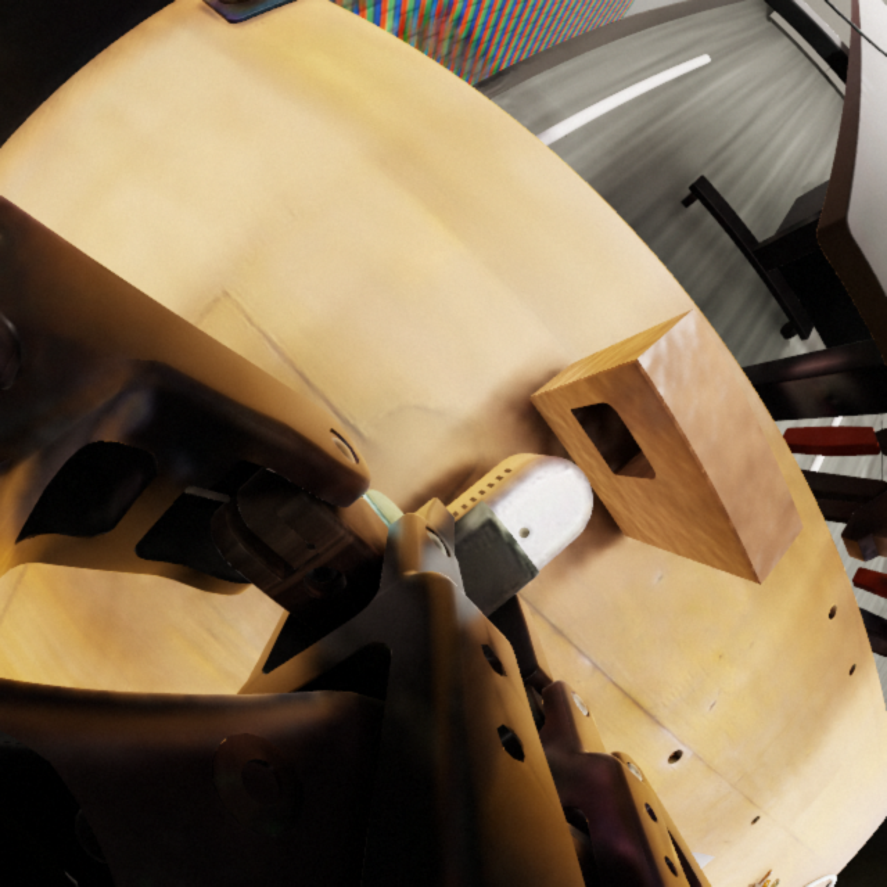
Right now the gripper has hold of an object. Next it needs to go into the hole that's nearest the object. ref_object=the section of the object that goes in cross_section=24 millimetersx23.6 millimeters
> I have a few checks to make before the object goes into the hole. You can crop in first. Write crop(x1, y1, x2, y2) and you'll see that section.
crop(370, 270, 720, 620)
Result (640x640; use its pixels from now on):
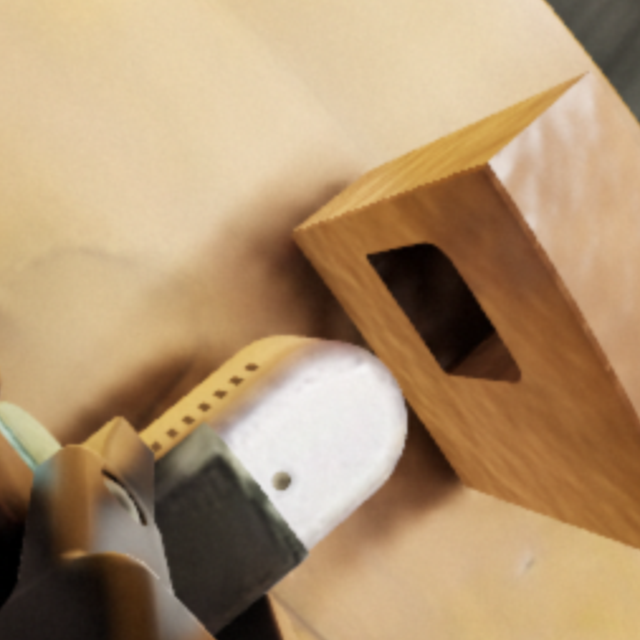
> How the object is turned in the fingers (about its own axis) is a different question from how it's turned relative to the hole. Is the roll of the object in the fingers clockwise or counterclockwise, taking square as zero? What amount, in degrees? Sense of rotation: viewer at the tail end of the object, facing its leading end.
3 deg clockwise
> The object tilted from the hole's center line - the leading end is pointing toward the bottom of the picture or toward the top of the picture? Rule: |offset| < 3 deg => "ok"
ok
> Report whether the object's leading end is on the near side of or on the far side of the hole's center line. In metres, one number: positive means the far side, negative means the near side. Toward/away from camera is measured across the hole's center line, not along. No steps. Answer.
-0.0016
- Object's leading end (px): [363, 367]
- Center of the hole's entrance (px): [442, 315]
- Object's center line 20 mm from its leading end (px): [262, 456]
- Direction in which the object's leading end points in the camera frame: [0.77, -0.63, 0.10]
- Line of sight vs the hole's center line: 67 deg
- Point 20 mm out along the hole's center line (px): [349, 397]
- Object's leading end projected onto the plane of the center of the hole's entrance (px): [436, 302]
